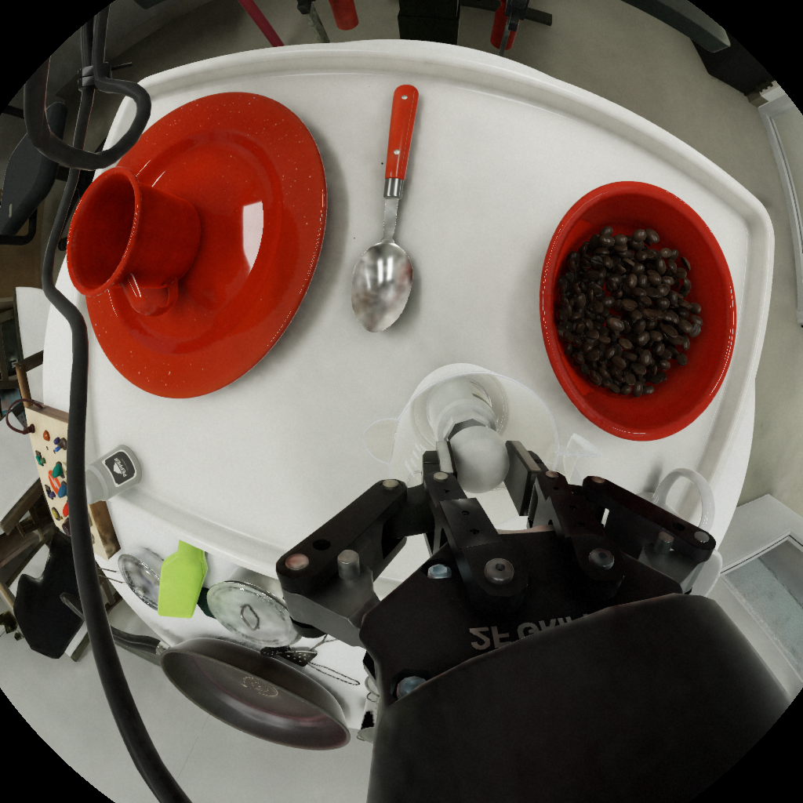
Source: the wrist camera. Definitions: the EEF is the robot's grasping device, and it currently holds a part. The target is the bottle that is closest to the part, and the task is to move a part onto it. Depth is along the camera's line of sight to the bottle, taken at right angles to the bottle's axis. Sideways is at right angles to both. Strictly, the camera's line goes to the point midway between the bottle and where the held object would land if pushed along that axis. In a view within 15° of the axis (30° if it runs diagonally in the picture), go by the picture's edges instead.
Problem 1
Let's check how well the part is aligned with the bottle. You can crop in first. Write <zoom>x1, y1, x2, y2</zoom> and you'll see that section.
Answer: <zoom>430, 390, 550, 510</zoom>
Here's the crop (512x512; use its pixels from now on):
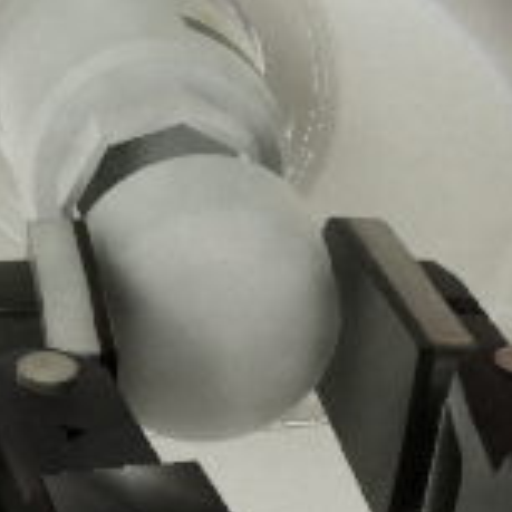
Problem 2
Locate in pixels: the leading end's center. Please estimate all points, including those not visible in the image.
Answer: (196, 282)
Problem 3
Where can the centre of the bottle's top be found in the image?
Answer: (169, 217)
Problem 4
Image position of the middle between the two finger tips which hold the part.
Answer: (195, 296)
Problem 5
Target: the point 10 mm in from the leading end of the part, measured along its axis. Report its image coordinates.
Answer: (210, 319)
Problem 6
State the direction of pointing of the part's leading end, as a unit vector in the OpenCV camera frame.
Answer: [0.04, -0.26, 0.96]
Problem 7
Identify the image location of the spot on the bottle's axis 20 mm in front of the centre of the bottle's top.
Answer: (191, 283)
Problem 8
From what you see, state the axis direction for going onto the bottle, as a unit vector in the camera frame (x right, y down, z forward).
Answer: [0.07, -0.24, 0.97]
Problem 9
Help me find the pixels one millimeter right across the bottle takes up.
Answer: 8.4
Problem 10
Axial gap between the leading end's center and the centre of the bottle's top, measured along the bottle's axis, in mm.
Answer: 4.1 mm
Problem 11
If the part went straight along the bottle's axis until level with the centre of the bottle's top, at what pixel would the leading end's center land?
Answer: (191, 269)
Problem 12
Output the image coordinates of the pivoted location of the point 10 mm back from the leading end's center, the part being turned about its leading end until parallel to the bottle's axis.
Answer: (207, 317)
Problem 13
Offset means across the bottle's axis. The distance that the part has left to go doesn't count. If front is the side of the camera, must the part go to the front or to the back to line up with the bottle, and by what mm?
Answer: To the front, 7.4 mm.
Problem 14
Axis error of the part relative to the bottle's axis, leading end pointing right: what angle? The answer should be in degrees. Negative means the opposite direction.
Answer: -2
